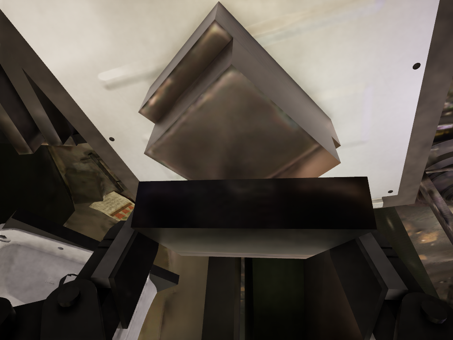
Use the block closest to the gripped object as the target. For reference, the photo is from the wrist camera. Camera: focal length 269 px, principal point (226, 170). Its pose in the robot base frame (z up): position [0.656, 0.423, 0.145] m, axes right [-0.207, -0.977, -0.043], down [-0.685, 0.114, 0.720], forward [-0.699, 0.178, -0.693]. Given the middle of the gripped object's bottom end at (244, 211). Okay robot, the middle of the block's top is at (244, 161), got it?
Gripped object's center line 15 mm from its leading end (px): (243, 245)

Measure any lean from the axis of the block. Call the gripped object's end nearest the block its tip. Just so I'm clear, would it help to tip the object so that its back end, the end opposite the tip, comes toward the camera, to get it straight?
Yes

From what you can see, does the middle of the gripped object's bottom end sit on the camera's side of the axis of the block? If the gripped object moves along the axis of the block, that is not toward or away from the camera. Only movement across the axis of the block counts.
Yes

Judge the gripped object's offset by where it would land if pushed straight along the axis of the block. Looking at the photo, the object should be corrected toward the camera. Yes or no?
No

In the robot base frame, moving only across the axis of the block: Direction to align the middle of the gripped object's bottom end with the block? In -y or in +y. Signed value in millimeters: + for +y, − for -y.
+1

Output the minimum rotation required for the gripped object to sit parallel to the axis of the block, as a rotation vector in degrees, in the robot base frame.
[4, 20, 0]
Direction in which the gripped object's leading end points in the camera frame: [0.04, -0.92, 0.40]

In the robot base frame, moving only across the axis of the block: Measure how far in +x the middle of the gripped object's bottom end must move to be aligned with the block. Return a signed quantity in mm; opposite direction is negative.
-7
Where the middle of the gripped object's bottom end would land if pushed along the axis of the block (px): (243, 152)
